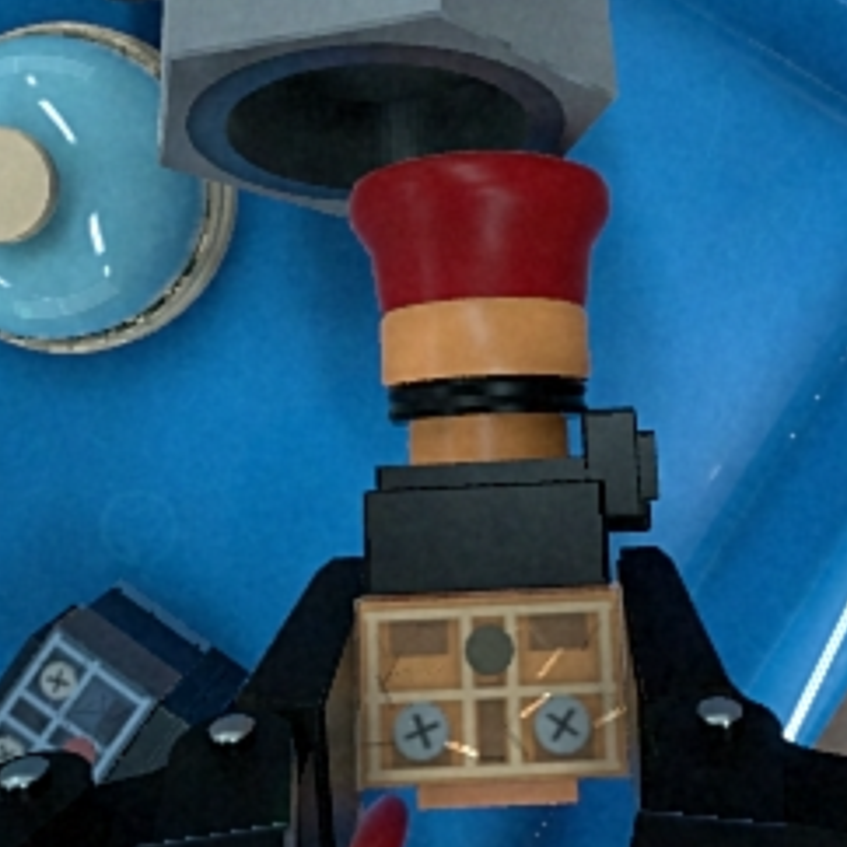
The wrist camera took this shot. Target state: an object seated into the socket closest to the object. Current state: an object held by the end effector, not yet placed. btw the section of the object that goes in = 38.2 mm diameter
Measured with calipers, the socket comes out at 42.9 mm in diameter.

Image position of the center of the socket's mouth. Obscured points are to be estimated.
(380, 134)
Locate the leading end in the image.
(479, 179)
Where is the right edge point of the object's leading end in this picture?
(601, 176)
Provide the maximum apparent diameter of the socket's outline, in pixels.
305
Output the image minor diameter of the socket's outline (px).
127
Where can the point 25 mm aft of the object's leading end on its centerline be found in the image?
(485, 348)
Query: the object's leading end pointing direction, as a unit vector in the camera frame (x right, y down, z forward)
[-0.05, -0.98, 0.21]
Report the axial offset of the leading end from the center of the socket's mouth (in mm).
5
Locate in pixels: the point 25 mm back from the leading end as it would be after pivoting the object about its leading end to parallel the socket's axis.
(488, 344)
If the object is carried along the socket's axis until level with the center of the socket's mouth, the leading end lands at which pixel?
(477, 147)
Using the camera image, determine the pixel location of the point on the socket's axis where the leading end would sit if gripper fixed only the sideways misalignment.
(381, 167)
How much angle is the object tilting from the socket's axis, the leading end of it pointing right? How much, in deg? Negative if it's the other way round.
1
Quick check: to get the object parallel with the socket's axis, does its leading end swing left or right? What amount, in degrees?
1° left
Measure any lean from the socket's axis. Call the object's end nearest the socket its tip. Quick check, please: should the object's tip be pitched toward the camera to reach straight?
No
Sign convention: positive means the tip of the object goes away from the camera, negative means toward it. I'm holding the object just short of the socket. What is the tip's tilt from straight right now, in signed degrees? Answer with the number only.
-6
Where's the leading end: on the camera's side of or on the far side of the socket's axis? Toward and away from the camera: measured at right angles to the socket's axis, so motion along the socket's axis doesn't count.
Far side
